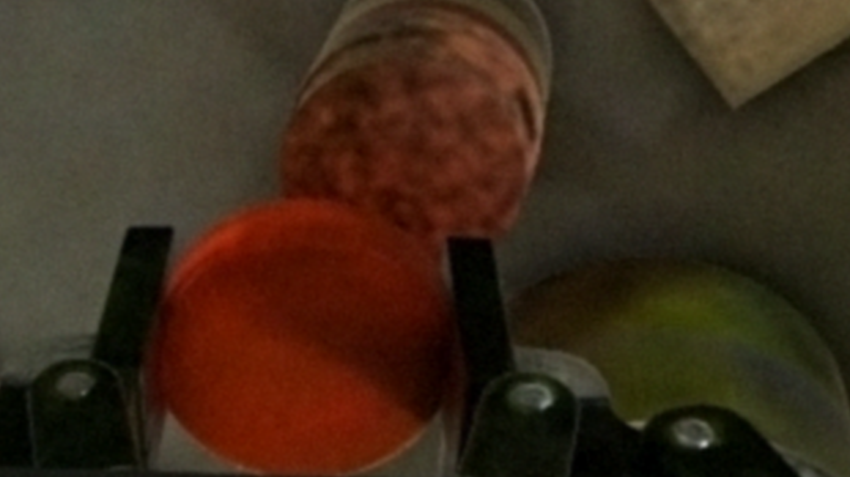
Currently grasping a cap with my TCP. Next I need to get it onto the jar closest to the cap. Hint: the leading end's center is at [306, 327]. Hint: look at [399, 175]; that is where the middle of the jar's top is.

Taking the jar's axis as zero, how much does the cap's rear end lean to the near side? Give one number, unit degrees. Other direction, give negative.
2
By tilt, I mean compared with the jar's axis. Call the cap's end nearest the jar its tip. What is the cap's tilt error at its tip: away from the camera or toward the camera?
The tip is off by 2° away from the camera.
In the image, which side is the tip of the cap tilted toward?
Left
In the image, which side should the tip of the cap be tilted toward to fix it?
Right
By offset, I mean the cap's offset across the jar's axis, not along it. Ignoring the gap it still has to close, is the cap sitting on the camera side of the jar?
No
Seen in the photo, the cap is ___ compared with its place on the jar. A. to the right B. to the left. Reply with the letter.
B
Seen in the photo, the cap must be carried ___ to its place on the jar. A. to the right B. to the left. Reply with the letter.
A
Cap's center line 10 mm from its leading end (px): [303, 366]
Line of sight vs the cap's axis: 34°
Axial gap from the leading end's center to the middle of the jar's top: 30.5 mm
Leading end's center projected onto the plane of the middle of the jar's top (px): [338, 225]
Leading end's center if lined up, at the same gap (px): [374, 275]
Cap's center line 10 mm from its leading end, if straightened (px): [293, 366]
